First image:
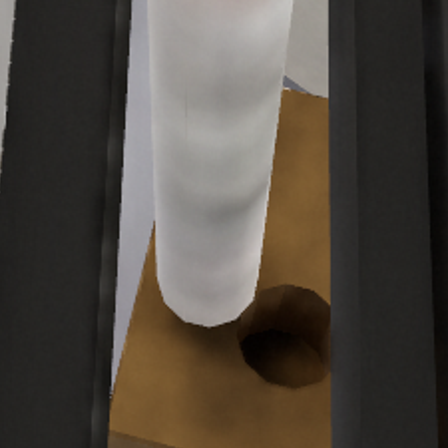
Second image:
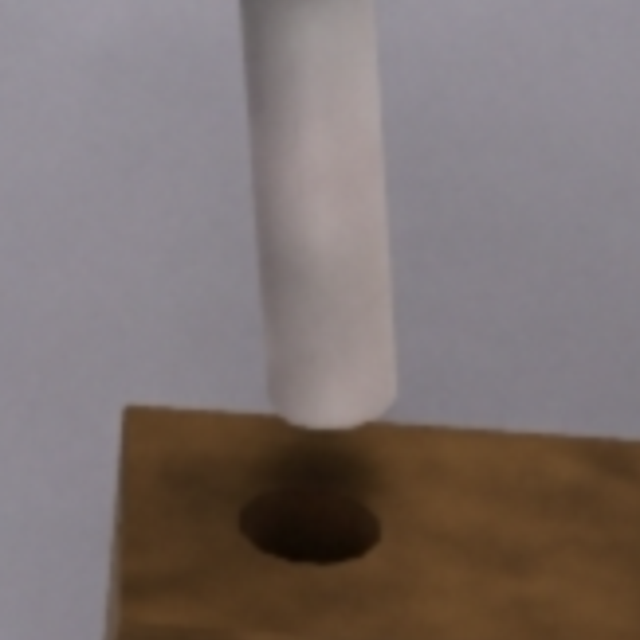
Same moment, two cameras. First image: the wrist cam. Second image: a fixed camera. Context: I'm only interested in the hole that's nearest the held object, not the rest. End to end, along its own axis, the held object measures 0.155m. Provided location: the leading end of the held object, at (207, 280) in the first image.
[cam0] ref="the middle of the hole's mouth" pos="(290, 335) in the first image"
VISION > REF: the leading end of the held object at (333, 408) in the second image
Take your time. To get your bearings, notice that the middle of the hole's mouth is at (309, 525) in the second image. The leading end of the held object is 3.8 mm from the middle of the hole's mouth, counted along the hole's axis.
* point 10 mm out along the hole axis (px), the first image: (306, 288)
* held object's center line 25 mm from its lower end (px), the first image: (211, 188)
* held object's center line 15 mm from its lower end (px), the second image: (318, 185)
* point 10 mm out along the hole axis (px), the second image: (324, 382)
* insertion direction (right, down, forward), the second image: [-0.08, 0.85, 0.51]
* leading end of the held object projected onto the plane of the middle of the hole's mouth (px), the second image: (327, 461)
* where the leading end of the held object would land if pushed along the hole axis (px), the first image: (203, 298)
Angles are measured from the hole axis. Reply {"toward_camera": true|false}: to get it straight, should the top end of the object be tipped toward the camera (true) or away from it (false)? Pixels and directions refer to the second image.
{"toward_camera": true}
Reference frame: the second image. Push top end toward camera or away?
toward
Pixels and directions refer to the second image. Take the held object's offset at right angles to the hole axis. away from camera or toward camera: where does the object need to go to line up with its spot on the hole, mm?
toward camera, 7.5 mm
